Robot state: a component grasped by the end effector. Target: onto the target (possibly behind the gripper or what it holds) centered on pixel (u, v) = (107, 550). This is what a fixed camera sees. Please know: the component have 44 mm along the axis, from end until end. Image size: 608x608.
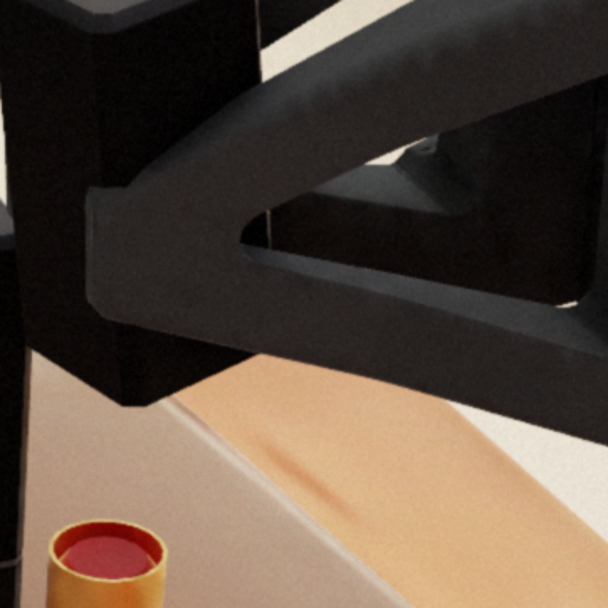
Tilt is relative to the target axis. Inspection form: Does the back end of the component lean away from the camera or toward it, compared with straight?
The back end leans 3° toward the camera.

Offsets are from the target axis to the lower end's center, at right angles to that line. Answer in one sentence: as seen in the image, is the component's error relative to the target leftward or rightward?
Its error is rightward.

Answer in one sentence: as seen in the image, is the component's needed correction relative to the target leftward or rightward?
Its needed correction is leftward.

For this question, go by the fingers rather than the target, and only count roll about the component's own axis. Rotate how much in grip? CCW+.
-13°

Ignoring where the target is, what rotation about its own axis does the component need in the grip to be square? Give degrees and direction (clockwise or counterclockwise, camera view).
13° clockwise

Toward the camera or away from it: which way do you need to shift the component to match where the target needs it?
Toward

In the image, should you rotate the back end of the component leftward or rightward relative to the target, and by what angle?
Rightward, 7°
